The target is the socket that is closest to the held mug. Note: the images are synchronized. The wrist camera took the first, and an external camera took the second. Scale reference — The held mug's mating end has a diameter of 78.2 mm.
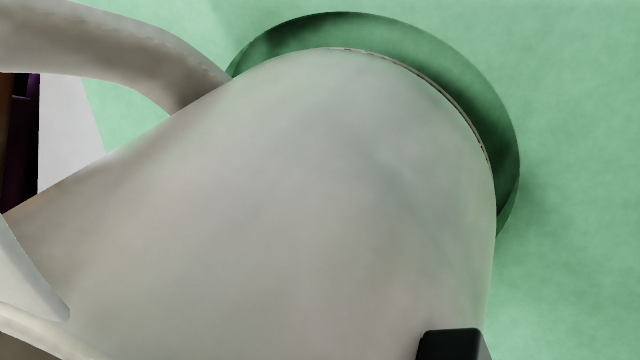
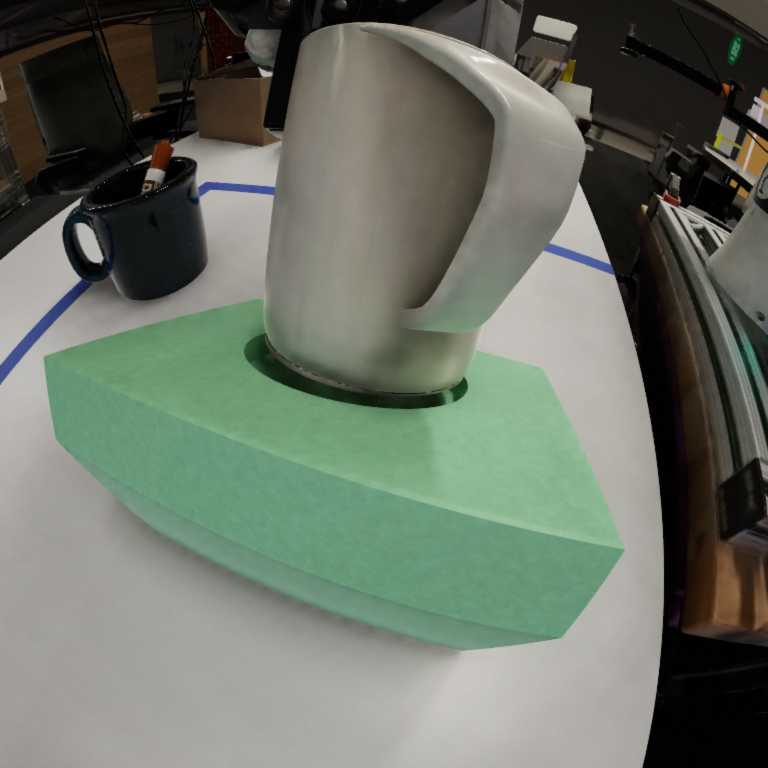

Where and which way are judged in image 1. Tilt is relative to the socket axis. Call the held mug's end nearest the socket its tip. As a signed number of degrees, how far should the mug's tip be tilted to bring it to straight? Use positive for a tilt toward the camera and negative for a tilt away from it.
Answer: +5°

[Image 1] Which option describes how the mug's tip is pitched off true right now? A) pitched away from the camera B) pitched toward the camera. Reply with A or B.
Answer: A

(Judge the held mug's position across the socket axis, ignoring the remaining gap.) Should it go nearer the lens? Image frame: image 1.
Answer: Yes

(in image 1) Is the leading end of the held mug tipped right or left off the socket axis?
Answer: right

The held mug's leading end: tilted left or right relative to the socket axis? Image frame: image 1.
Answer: right
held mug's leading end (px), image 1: (344, 189)
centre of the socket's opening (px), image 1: (353, 167)
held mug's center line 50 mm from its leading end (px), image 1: (265, 307)
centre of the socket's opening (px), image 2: (358, 358)
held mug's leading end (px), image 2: (367, 345)
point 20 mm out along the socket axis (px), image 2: (367, 306)
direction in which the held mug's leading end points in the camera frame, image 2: [-0.18, 0.87, 0.45]
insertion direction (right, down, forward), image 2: [-0.19, 0.92, 0.35]
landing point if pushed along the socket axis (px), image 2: (365, 357)
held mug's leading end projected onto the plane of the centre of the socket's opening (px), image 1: (349, 180)

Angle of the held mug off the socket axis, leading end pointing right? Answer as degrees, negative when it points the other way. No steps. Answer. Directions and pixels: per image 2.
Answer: 0
